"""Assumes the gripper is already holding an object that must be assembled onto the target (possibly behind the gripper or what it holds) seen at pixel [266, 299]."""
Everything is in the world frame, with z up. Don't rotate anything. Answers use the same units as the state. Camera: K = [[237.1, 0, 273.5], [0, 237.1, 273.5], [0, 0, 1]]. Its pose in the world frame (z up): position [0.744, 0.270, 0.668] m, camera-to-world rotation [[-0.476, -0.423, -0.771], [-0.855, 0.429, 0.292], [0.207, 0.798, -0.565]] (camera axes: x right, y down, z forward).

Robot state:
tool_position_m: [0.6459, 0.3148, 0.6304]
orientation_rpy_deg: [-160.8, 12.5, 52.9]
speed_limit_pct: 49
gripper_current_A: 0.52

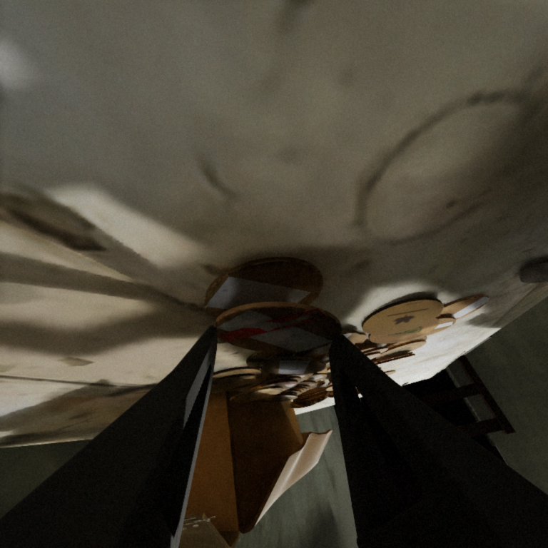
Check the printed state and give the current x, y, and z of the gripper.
[0.6459, 0.3148, 0.6304]
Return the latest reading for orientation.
[-160.8, 12.5, 52.9]
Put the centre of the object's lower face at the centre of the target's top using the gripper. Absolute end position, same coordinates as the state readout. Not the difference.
[0.6506, 0.3148, 0.6157]
